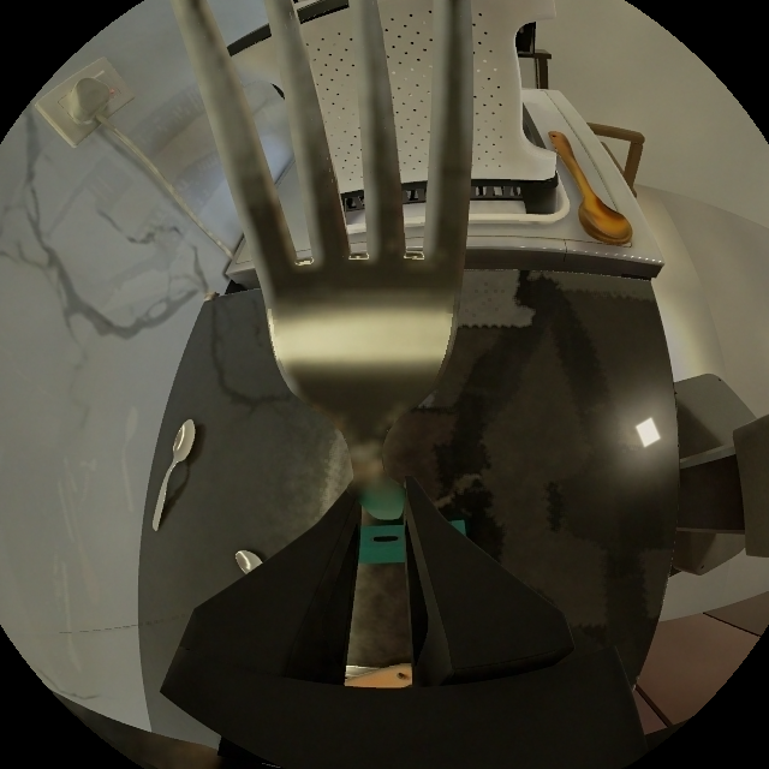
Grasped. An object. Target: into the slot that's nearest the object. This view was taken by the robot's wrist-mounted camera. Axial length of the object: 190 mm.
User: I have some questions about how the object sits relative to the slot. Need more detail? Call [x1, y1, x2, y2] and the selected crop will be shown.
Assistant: [300, 430, 430, 560]
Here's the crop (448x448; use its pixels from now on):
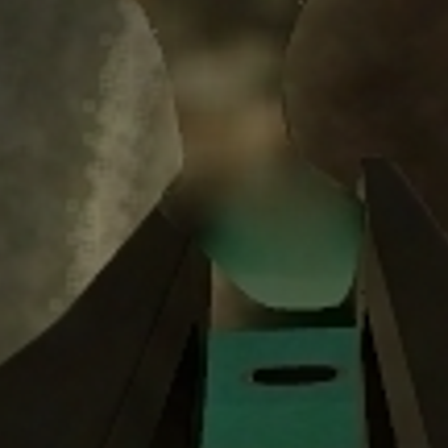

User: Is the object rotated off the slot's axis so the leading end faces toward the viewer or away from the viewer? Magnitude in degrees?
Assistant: Away, 17°

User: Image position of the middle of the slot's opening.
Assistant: (293, 375)

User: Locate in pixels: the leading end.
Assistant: (303, 305)

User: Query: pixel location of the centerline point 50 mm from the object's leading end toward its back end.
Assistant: (284, 252)

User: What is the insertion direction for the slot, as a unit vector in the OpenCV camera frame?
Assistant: [0.11, 0.74, 0.67]

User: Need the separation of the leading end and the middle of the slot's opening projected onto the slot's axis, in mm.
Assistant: 32.2 mm

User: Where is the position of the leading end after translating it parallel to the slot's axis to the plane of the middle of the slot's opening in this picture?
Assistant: (321, 374)

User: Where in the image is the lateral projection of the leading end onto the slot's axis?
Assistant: (270, 307)
